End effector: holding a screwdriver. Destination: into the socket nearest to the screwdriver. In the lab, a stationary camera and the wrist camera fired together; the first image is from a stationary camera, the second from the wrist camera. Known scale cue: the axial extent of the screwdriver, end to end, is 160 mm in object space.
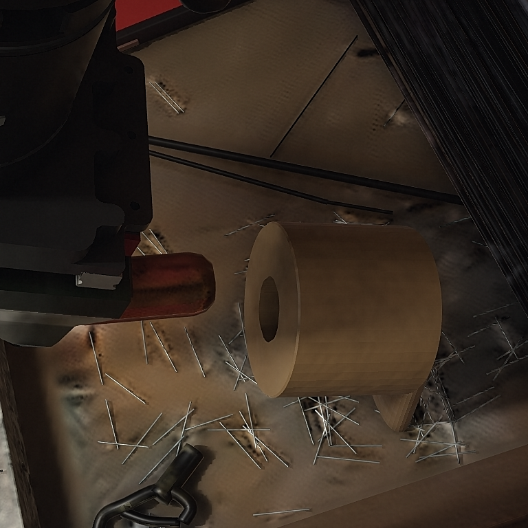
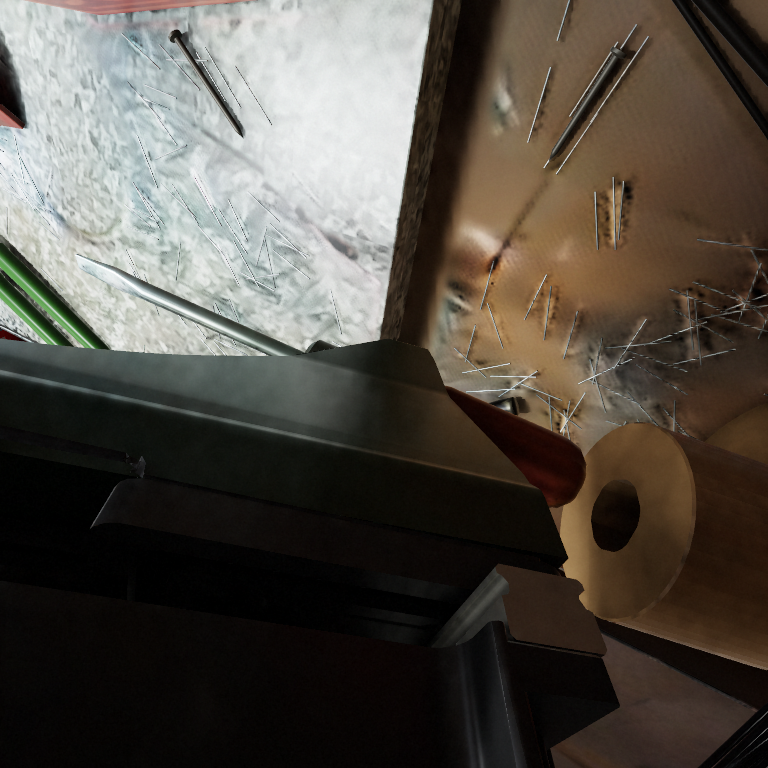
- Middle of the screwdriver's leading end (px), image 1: (215, 282)
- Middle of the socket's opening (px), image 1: (268, 309)
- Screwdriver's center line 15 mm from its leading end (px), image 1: (169, 285)
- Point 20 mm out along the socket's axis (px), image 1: (209, 309)
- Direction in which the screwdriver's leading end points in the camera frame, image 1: [0.98, -0.08, 0.16]
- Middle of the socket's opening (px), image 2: (613, 514)
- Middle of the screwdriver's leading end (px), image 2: (577, 483)
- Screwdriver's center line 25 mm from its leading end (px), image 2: (493, 445)
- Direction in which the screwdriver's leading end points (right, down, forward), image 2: [0.91, 0.40, -0.08]
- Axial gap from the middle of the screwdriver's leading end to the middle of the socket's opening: 17.5 mm
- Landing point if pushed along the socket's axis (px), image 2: (634, 502)
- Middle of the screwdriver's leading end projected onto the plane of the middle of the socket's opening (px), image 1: (267, 282)

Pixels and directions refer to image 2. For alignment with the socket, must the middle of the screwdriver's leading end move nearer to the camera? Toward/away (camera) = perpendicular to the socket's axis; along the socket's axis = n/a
No

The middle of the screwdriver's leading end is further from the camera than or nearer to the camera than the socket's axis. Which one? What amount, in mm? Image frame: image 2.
7.2 mm nearer

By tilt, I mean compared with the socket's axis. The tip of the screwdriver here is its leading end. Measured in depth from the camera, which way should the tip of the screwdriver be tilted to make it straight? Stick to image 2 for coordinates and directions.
Away from the camera

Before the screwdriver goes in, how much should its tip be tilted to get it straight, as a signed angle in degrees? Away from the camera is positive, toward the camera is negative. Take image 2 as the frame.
+8°

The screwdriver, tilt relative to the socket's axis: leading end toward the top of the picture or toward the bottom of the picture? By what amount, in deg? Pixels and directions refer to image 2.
6° down

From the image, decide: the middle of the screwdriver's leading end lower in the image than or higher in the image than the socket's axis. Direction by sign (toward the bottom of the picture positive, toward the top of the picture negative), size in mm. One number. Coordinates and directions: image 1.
-8.7

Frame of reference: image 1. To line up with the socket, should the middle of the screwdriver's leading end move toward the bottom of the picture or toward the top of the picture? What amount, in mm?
8.7 mm down

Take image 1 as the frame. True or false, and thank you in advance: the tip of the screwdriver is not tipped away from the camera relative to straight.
True

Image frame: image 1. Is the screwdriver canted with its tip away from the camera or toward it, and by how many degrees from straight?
Tip toward the camera, 9°
